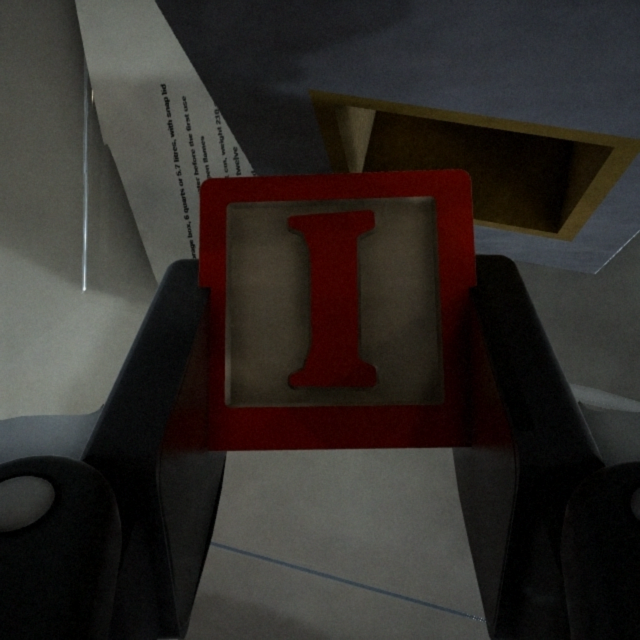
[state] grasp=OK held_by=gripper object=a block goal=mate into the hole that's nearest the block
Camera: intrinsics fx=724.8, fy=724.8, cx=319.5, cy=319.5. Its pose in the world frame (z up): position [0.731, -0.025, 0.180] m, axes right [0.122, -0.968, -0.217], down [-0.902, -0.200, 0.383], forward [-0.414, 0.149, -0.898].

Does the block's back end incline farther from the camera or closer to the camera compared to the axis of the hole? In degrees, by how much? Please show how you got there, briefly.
If it were straight, the block would be seen about 74° from end-on
It's seen about 73° from end-on
Its back end leans 74 - 73 = 1° closer to the camera, so its leading end points farther from the camera
So: closer, 1°

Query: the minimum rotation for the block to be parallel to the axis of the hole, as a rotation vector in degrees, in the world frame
[-7, 1, -12]

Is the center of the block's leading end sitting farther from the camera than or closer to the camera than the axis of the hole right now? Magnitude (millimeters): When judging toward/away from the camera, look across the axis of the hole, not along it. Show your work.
Leading end at (338, 215), hole at (460, 177)
Gap along the axis ≈ 9.3 mm
Pushed straight in, it lands at (353, 148)
Its miss has a component of 7.6 px closer to the camera
Scale that way ≈ 2.85 px/mm
Offset = 7.6 / 2.85 = 2.7 mm
So: closer, 2.7 mm

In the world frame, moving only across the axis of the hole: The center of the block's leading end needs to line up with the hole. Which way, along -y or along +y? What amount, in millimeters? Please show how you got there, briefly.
Move right ≈ 14.6 mm, along [-0.04, -1.00, -0.07]
Move farther from the camera ≈ 2.7 mm, along [-0.54, 0.08, -0.84]
y: 14.6 × -1.0 + 2.7 × 0.08 = -14.4 mm
So: -y, 14.4 mm

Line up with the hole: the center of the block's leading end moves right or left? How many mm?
right, 14.6 mm

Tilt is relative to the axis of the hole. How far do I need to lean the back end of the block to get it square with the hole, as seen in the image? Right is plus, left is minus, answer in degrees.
-14°

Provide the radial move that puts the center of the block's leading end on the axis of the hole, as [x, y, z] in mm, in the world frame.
[-2.1, -14.3, -3.2]

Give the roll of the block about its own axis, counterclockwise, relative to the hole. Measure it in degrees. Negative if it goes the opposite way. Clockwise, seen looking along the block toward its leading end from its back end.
-4

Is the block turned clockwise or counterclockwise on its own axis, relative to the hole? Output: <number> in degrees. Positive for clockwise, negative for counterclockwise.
+4

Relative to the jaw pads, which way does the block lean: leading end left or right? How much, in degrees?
left, 1°

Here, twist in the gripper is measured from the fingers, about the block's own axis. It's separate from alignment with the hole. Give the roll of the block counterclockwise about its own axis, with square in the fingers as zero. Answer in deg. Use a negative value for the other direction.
+1

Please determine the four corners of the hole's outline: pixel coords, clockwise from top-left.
(333, 103), (615, 147), (557, 233), (355, 198)

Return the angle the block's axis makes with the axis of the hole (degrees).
14°
